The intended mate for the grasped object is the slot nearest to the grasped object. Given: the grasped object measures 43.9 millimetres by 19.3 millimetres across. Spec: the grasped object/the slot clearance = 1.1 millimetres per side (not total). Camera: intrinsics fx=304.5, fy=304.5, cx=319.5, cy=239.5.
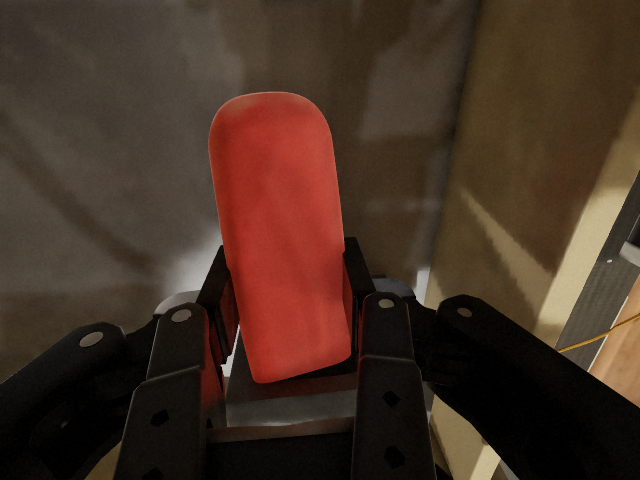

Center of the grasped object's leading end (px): x=300, y=356
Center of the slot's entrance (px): x=310, y=357
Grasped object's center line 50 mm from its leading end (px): x=286, y=261
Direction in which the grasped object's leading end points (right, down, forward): [0.07, 0.88, 0.47]
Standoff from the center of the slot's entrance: 1.1 mm
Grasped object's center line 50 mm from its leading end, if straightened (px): x=290, y=261
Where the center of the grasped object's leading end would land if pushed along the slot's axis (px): x=301, y=357
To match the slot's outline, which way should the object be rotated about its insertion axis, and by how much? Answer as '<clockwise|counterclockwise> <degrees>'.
clockwise 11
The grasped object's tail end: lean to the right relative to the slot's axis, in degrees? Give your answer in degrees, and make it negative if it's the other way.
-1
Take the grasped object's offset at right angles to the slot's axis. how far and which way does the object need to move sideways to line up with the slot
4.4 mm right
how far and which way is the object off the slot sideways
4.4 mm left
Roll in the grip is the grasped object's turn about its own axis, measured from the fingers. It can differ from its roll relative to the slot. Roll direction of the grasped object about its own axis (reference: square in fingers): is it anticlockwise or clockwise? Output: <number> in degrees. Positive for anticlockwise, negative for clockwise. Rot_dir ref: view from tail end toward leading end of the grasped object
12
